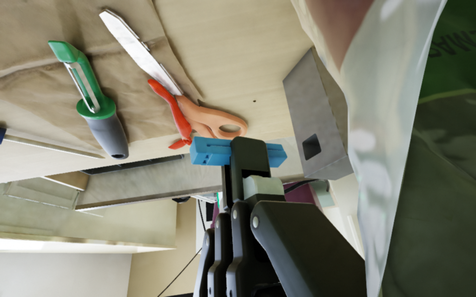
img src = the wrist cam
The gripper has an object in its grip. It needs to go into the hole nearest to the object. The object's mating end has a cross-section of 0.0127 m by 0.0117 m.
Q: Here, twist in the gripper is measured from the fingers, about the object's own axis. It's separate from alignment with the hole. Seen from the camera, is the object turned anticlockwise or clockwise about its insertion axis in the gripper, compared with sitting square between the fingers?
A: Anticlockwise
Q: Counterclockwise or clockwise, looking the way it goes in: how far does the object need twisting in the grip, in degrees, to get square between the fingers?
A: clockwise, 10.8 degrees
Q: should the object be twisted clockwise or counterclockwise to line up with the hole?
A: clockwise
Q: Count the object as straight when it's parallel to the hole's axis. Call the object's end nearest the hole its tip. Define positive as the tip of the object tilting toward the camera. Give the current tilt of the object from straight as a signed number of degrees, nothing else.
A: -3.1
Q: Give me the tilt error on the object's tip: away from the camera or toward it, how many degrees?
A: Away from the camera, 3.1°
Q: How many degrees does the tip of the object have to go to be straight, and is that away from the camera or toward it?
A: 3.1°, toward the camera
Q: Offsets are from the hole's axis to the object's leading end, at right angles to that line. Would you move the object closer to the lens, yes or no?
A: No
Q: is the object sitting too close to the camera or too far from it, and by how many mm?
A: too close to the camera, 8 mm
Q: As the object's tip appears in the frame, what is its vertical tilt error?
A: Tip tilted up
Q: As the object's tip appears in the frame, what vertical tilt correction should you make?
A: Tip tilted down
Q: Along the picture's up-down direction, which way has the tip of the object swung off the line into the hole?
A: Upward
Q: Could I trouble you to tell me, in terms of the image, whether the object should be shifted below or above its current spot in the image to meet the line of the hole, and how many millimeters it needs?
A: Above, 9 mm
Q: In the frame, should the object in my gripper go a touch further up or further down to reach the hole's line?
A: up
